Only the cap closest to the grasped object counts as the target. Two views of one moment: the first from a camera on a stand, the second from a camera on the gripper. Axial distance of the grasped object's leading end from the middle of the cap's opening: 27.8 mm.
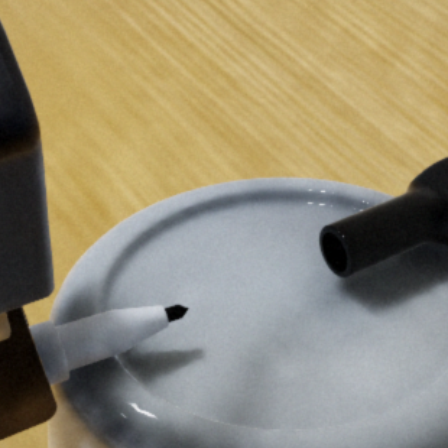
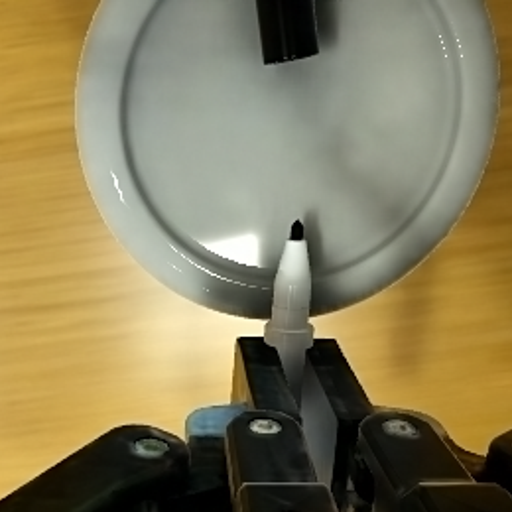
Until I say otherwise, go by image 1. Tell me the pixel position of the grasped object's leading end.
(188, 308)
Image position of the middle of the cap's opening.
(334, 252)
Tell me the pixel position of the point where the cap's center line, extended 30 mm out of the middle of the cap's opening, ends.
(184, 316)
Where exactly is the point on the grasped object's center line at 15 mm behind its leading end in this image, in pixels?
(98, 337)
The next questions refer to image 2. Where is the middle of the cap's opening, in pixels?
(291, 60)
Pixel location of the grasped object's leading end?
(298, 218)
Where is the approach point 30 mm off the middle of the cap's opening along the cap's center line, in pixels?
(311, 228)
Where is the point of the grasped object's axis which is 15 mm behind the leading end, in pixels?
(291, 295)
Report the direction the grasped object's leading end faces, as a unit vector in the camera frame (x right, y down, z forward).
[0.01, -0.93, -0.37]
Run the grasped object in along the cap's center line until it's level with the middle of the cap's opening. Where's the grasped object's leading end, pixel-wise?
(278, 62)
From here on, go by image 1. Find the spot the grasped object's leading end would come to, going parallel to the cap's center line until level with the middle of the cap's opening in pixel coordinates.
(327, 250)
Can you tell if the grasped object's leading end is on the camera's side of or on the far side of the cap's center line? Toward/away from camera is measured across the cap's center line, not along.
Far side
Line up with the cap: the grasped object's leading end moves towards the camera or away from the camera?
Towards
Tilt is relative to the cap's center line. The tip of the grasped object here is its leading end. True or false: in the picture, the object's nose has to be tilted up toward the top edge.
True
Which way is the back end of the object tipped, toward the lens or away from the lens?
Away from the lens
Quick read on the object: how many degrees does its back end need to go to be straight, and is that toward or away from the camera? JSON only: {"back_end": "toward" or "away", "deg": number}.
{"back_end": "toward", "deg": 10}
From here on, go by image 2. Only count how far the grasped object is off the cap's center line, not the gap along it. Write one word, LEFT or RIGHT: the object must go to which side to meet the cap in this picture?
RIGHT
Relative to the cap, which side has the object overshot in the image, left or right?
Left
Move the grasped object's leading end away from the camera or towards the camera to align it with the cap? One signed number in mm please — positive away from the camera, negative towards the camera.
-0.5
